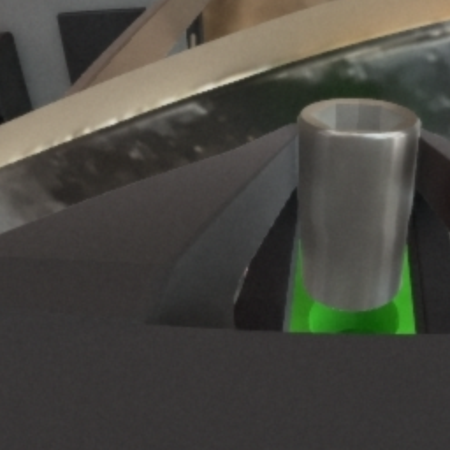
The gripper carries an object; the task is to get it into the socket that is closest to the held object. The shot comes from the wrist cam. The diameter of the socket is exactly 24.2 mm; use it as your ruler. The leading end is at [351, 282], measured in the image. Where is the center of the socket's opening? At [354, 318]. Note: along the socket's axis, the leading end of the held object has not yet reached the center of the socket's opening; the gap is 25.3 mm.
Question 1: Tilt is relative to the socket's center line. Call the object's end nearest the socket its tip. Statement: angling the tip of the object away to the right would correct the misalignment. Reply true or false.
true
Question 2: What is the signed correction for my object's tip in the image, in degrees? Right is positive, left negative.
3°
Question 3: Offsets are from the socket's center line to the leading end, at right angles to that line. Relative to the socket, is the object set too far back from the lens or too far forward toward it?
Too far forward toward the lens, 8 mm.
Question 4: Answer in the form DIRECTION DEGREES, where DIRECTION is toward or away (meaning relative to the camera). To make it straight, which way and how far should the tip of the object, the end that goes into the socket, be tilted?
away 15
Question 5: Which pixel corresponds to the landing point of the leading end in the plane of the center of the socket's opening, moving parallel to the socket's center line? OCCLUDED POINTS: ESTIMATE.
[353, 343]
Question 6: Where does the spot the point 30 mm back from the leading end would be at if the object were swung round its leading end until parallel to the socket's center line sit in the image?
[348, 174]
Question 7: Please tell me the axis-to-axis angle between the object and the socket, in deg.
15°
